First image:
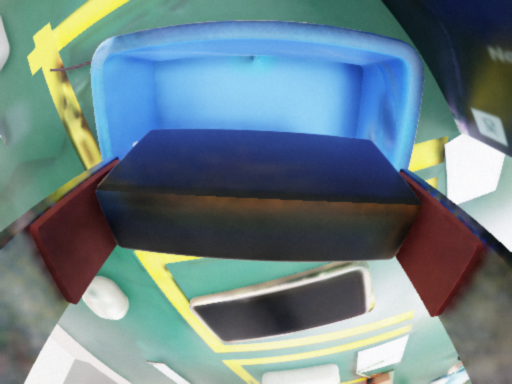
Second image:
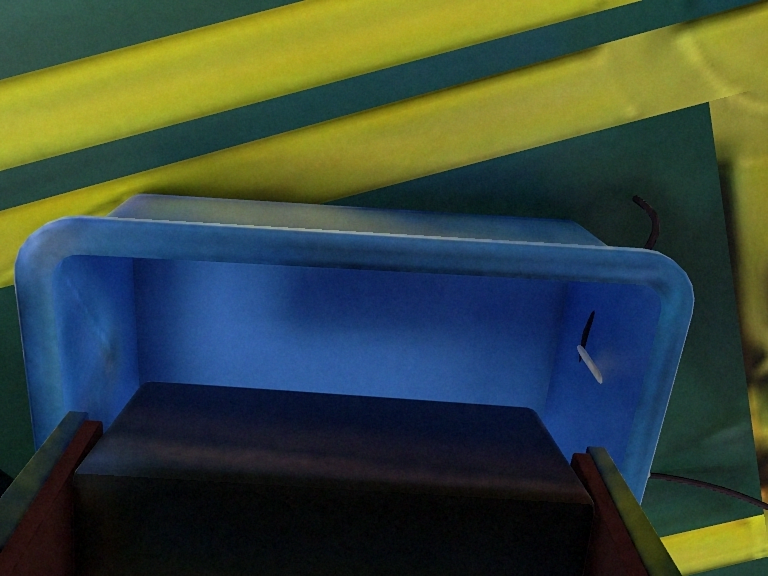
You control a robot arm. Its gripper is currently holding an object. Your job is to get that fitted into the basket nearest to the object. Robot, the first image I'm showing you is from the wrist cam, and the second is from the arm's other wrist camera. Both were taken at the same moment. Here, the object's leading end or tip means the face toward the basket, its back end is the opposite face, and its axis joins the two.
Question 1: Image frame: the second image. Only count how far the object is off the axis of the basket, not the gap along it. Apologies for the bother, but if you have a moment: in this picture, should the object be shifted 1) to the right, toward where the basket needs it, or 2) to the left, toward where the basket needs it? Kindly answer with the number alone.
1

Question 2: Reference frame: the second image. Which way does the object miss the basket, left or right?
left

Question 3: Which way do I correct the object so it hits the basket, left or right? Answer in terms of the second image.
right

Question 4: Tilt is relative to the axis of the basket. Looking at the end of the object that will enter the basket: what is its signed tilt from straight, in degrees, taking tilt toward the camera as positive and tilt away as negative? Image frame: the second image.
-9°

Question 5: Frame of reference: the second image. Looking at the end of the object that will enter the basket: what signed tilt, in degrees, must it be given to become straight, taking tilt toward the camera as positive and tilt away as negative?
9°

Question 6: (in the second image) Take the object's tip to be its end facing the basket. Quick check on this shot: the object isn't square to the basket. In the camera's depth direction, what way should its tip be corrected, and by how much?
Toward the camera, 9°

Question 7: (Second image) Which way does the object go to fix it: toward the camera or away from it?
Away from the camera, 4.0 mm.

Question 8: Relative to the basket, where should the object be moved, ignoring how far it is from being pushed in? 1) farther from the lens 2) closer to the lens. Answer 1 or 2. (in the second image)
1

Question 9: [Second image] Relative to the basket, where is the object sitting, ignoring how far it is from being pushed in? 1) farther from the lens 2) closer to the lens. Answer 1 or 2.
2
